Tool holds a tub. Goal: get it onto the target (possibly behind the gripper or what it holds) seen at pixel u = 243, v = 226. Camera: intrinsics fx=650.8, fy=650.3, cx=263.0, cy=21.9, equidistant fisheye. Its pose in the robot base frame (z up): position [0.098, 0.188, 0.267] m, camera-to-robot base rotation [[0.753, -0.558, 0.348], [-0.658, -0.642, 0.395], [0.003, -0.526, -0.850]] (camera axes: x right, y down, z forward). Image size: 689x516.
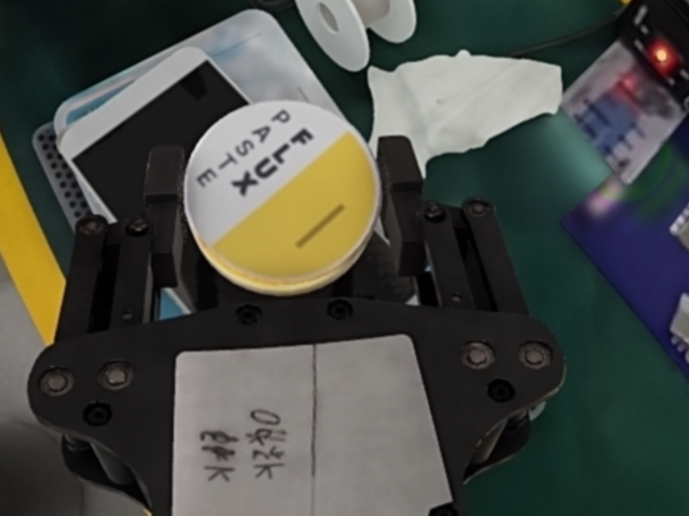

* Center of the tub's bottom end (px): (282, 206)
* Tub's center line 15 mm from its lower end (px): (282, 188)
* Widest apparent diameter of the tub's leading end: 183 px
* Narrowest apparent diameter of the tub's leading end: 171 px
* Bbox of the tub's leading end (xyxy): [190, 124, 373, 295]
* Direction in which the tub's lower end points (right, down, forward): [0.01, 0.56, 0.83]

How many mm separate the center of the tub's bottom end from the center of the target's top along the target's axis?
Can't tell exactly when looking along the axis: about 34 to 57 mm. A side view would help.
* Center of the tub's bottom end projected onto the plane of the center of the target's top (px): (277, 243)
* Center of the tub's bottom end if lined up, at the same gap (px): (238, 185)

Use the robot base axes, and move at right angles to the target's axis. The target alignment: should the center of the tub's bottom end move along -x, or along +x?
-x

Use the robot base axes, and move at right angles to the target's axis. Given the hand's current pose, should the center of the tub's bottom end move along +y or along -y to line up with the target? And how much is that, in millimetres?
+y, 12 mm

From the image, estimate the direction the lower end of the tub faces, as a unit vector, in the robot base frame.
[-0.02, -0.04, -1.00]

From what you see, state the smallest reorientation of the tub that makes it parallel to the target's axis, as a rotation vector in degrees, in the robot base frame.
[2, -1, 0]

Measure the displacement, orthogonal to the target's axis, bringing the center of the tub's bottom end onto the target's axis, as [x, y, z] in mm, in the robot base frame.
[-4.8, 12.1, 0.0]

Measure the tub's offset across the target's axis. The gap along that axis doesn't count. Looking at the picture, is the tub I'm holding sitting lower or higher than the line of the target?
lower
